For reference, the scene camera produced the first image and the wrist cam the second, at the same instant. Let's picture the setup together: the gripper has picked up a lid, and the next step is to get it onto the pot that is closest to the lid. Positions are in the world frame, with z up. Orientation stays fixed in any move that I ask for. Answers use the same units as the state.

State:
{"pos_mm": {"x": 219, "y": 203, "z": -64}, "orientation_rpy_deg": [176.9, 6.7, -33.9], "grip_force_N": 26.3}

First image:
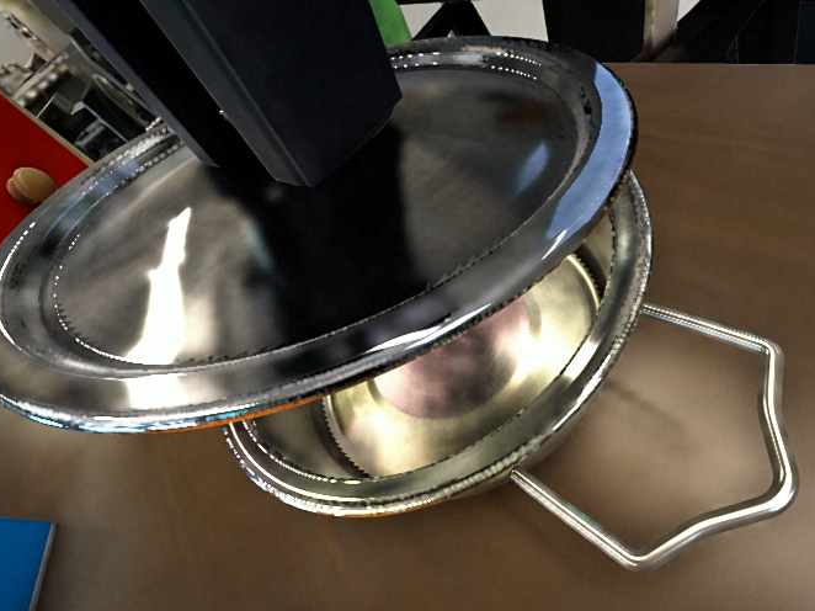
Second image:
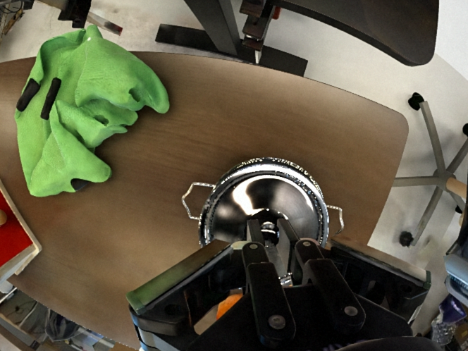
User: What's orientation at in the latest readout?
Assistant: [176.9, 6.7, -33.9]

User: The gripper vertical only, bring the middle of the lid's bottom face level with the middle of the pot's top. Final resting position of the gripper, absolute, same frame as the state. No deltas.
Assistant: {"x": 219, "y": 203, "z": -89}
